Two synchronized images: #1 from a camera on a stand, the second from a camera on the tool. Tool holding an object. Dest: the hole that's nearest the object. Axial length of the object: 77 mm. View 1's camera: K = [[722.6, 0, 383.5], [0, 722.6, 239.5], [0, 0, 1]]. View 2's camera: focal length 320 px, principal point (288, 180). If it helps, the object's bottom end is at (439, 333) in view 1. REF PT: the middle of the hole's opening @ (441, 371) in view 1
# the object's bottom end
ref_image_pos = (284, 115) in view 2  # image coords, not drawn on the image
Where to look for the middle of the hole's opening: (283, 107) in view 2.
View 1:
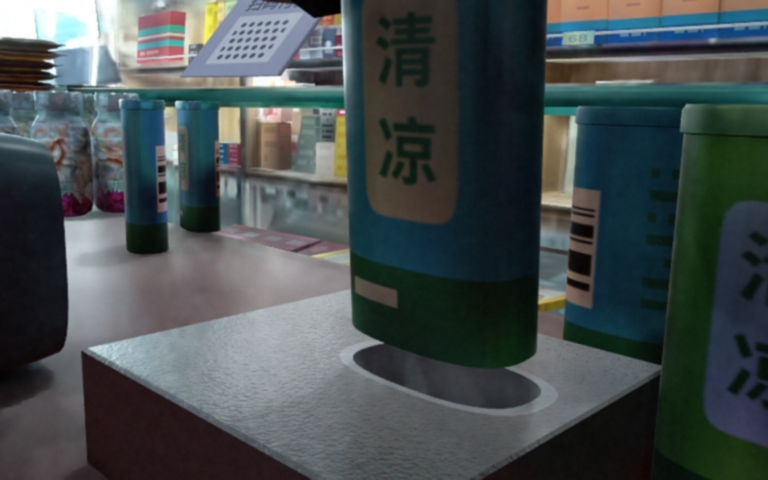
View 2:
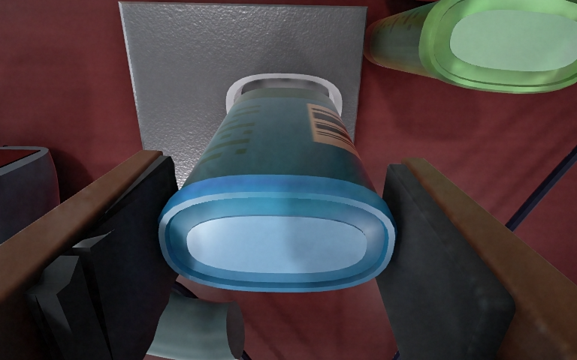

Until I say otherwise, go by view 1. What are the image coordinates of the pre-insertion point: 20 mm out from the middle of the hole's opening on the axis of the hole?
(445, 271)
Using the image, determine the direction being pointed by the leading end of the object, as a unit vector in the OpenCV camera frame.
[0.02, 0.97, 0.24]
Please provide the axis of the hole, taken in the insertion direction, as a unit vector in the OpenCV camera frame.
[-0.02, 0.98, 0.18]
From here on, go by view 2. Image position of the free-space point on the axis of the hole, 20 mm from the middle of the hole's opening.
(282, 117)
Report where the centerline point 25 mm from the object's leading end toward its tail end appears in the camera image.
(283, 138)
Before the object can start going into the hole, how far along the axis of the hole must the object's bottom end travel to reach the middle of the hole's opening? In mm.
8.3 mm
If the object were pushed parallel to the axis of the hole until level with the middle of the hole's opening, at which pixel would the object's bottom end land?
(284, 111)
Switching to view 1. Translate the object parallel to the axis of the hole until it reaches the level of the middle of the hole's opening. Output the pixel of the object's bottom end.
(437, 374)
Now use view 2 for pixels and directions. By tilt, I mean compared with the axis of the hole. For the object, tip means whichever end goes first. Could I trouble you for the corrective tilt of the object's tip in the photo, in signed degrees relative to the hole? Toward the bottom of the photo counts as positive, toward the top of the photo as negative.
+4°
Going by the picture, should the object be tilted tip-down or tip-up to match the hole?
tip-down
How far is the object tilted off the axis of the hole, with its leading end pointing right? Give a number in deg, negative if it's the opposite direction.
-1
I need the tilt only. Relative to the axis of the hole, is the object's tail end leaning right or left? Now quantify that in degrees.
1° right
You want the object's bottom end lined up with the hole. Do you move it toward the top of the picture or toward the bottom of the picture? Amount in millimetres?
1.8 mm up
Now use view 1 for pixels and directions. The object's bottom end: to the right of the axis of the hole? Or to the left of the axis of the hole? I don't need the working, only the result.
Left
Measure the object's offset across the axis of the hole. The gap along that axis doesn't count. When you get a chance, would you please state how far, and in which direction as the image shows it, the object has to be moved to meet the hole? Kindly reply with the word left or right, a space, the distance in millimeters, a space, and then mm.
right 0.8 mm
